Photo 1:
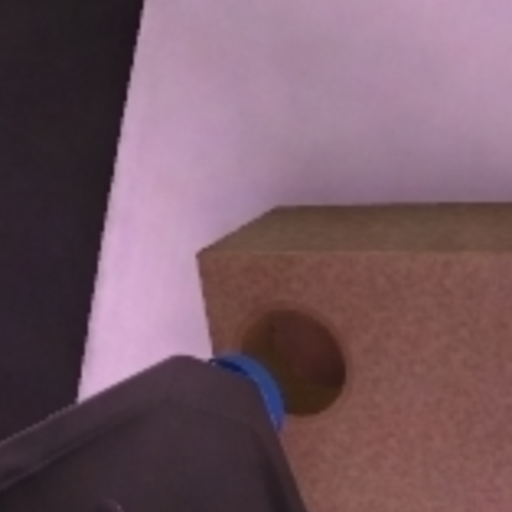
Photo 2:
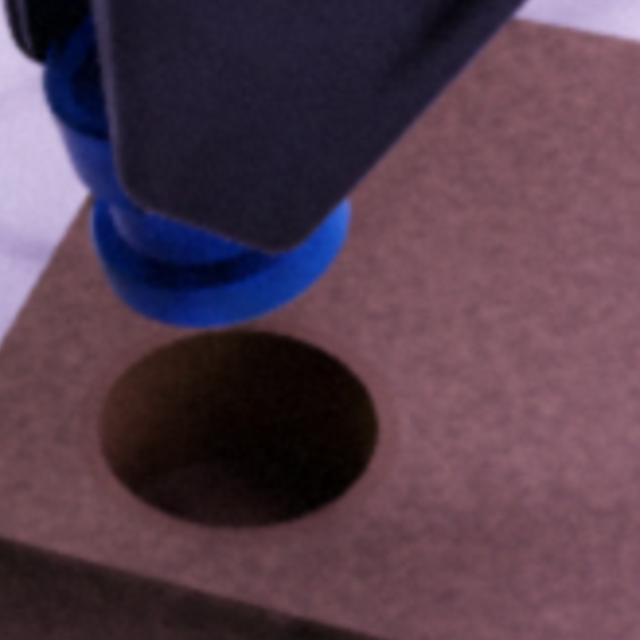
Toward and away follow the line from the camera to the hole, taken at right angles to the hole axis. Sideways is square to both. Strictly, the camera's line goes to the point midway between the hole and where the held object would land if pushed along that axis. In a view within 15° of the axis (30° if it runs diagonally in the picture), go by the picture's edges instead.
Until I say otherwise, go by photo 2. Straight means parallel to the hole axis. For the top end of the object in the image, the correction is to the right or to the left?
right
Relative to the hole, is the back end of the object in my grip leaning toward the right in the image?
No
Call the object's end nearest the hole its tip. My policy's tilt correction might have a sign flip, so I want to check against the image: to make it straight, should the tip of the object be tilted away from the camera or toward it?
The tip should be tilted toward the camera.
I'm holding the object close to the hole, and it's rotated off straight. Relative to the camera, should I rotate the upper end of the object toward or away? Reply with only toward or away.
away
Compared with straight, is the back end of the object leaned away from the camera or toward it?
Toward the camera
